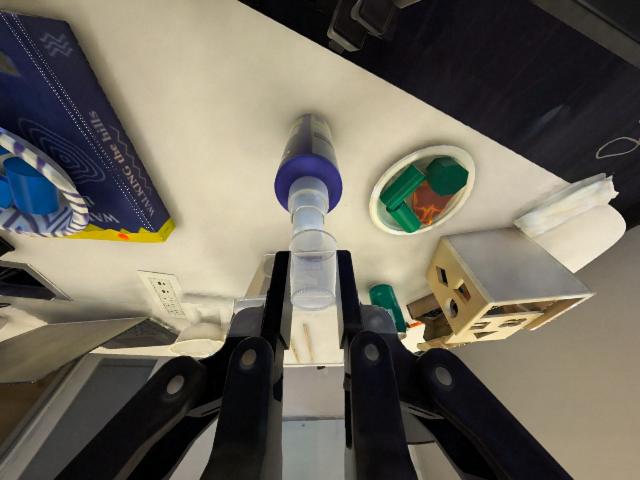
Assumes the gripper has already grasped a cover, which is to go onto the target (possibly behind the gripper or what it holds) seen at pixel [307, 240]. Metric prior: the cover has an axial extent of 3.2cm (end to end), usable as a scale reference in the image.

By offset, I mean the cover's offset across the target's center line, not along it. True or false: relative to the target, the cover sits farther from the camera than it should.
True

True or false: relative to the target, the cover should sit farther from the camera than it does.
False

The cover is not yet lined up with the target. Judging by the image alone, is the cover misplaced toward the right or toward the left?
Toward the right
